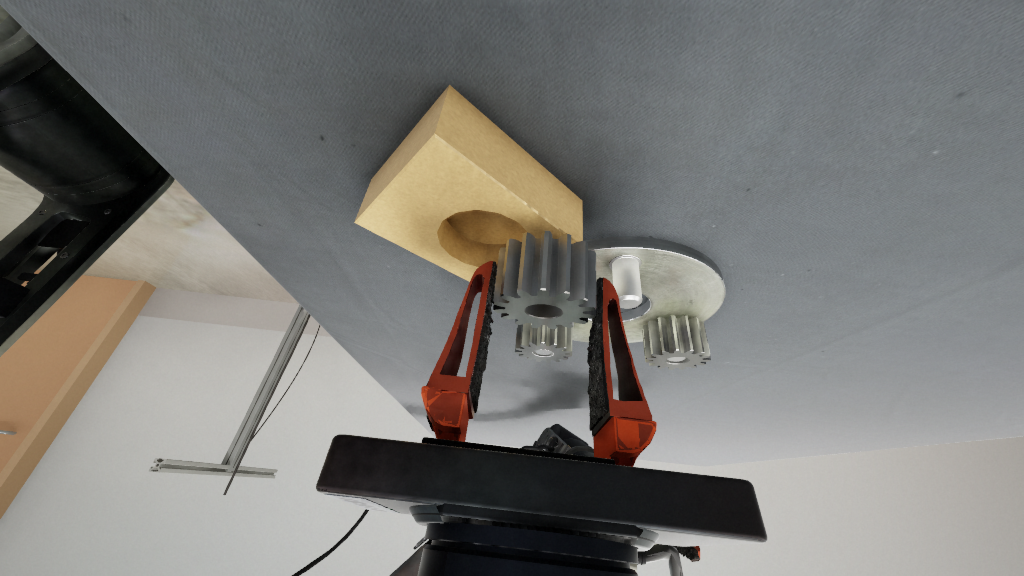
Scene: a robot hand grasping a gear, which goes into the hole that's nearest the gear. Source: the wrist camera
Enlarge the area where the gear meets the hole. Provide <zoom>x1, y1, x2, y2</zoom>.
<zoom>370, 50, 780, 460</zoom>
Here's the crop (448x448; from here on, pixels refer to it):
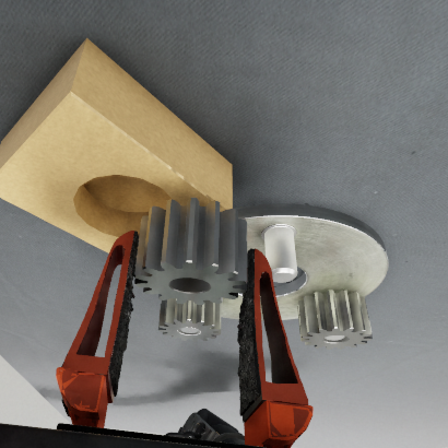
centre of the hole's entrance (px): [125, 210]
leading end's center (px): [193, 227]
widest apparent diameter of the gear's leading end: 106 px
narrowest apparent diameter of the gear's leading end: 54 px
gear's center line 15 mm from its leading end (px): [191, 261]
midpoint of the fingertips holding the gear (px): [193, 240]
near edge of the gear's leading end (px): [201, 197]
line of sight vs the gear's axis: 60°
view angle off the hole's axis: 54°
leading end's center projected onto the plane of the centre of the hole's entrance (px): [194, 213]
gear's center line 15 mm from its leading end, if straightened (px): [191, 259]
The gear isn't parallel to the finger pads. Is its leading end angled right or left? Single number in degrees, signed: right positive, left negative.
-1
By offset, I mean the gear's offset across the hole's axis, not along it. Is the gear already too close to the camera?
Yes
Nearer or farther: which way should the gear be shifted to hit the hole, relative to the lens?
Farther
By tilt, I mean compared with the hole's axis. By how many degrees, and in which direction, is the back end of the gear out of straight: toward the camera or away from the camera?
4°, away from the camera
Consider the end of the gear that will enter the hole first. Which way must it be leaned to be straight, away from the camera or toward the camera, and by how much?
Away from the camera, 4°
